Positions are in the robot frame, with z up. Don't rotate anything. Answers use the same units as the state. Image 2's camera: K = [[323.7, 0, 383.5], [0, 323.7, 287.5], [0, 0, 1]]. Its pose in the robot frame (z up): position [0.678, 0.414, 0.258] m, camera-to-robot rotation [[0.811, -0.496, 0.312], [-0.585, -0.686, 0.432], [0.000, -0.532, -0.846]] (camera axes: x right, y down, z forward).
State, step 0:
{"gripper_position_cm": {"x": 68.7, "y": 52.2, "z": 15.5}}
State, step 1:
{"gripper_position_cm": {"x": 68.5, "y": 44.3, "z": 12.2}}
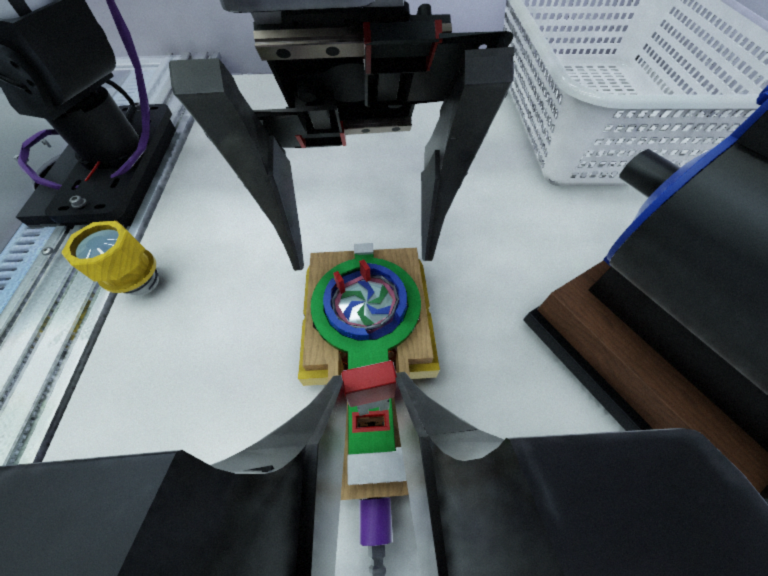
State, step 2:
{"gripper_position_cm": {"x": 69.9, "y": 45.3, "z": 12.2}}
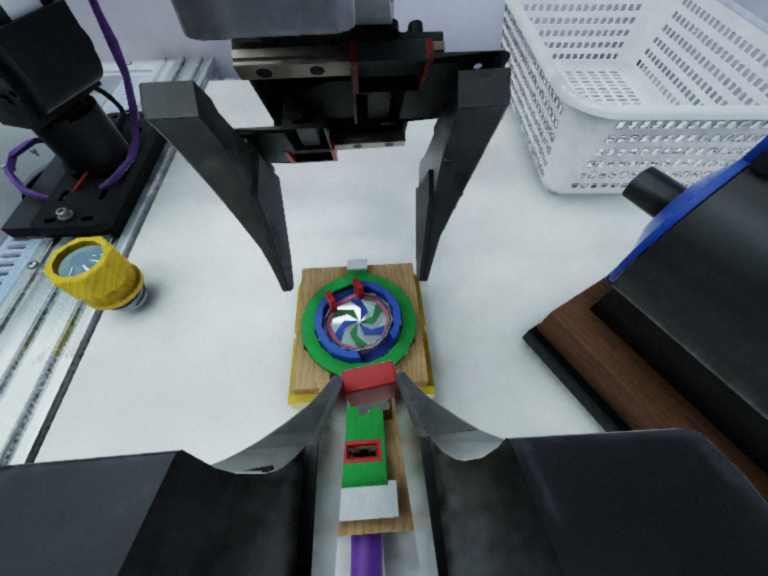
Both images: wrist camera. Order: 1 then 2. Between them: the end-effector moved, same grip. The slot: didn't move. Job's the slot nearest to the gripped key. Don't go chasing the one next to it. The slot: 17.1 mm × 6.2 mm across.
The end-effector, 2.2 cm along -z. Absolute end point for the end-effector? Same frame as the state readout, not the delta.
{"x": 69.9, "y": 45.3, "z": 10.0}

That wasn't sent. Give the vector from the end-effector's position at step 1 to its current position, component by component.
{"x": 1.4, "y": 1.0, "z": 0.0}
